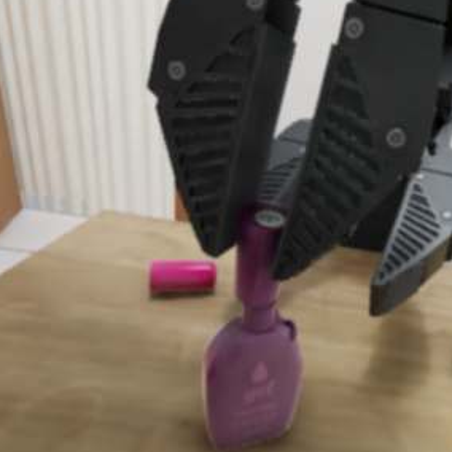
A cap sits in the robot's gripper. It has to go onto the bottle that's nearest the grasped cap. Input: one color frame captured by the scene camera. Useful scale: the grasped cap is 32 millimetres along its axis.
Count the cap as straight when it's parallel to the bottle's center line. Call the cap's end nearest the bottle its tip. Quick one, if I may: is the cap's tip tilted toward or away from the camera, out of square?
Away

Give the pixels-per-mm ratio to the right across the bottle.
2.9

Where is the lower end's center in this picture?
(256, 291)

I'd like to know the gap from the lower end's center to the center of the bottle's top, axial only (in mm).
5.6

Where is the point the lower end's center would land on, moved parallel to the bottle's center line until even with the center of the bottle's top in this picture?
(255, 304)

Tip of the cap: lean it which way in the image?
Right

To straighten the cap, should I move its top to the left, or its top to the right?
Top to the left

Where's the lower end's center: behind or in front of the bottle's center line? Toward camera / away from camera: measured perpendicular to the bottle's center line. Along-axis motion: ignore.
in front

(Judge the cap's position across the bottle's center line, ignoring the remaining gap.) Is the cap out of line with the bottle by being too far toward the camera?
Yes

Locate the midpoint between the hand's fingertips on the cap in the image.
(261, 250)

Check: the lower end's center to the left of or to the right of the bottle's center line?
left

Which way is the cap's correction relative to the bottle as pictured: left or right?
Right

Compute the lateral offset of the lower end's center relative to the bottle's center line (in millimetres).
2.6
